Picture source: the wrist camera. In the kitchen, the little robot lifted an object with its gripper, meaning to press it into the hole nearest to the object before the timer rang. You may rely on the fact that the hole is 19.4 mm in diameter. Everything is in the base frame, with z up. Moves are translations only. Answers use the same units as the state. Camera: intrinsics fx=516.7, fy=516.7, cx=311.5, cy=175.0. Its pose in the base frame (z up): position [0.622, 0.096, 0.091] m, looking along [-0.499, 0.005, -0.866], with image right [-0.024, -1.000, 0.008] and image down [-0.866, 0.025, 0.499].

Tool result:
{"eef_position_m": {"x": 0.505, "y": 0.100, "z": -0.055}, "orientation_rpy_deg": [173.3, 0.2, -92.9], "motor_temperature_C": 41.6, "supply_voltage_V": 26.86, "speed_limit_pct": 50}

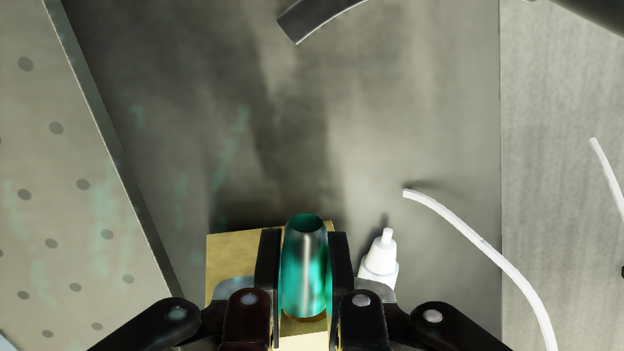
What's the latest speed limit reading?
50%
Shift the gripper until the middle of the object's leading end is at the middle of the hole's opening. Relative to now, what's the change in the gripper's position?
{"x": -0.002, "y": -0.002, "z": 0.000}
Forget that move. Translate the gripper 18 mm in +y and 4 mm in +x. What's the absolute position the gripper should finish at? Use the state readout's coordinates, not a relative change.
{"x": 0.509, "y": 0.118, "z": -0.055}
